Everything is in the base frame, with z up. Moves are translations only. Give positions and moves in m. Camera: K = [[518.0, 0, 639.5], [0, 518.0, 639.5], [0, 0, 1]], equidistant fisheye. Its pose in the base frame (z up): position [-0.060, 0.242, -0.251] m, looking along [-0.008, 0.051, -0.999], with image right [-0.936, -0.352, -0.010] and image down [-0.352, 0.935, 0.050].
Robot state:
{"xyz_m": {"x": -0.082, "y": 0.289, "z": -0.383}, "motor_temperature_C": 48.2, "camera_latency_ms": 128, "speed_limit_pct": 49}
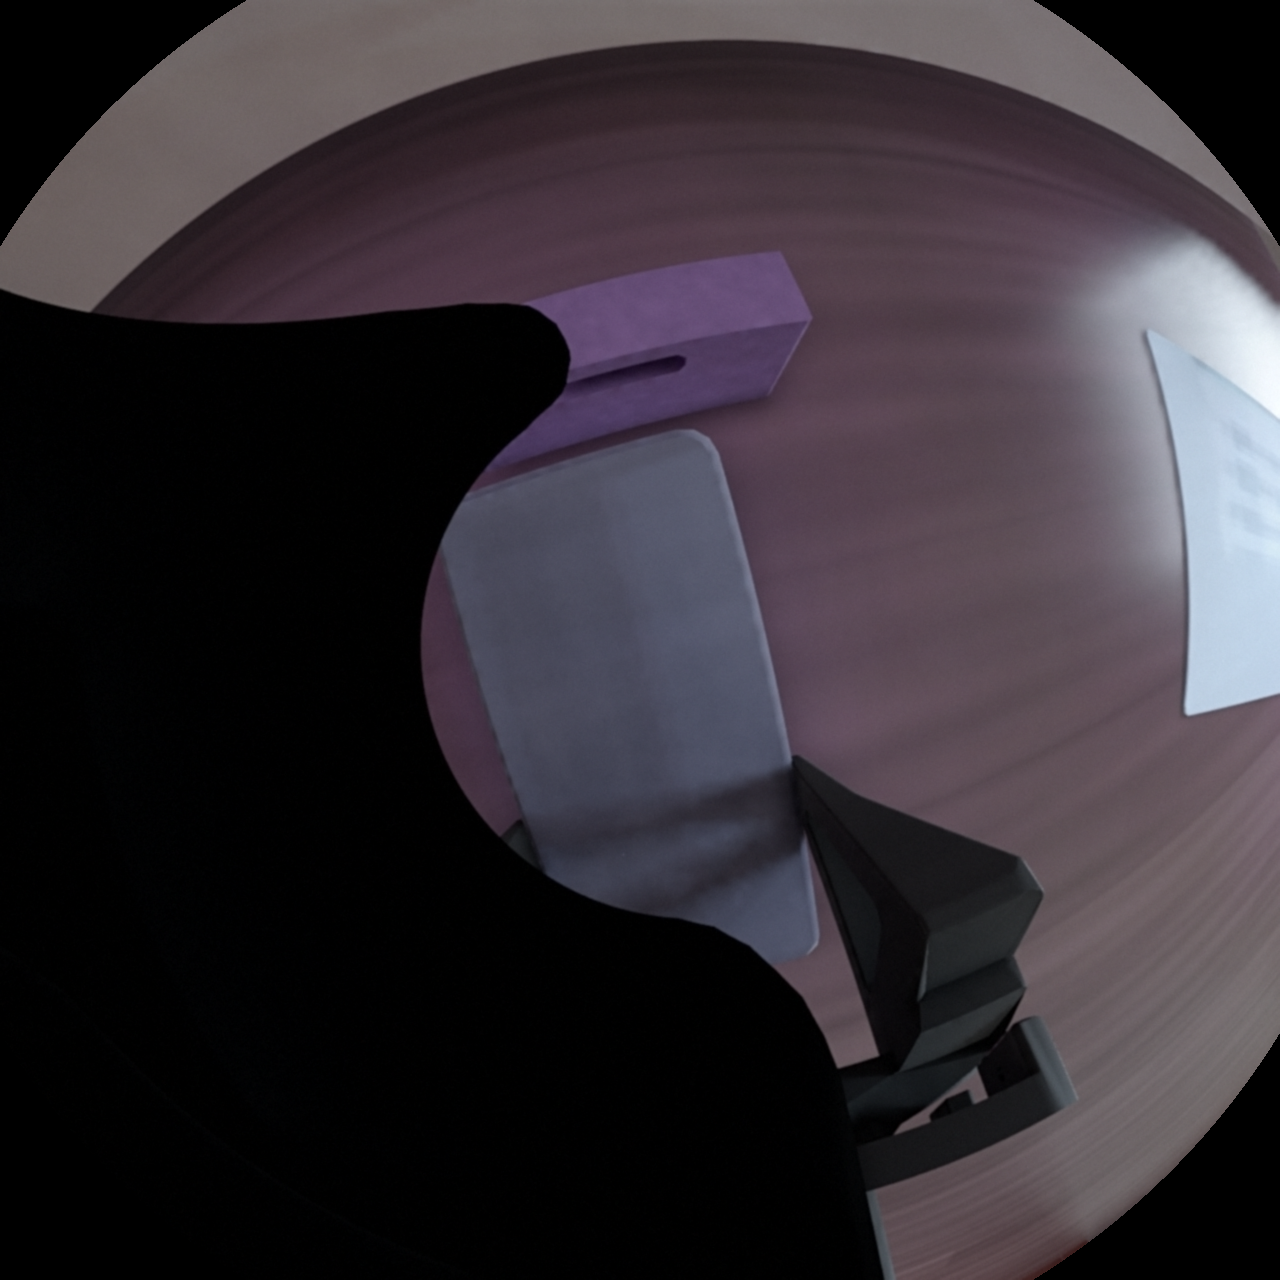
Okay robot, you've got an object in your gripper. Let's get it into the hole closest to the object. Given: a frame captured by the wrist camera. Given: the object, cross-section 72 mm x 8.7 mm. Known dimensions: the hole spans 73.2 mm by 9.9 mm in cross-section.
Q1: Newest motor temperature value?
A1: 48.2 C
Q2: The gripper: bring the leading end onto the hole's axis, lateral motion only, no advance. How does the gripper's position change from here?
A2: {"x": 0.000, "y": 0.000, "z": 0.000}
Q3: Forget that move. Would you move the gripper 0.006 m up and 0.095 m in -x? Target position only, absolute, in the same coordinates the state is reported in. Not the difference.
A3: {"x": -0.177, "y": 0.289, "z": -0.377}
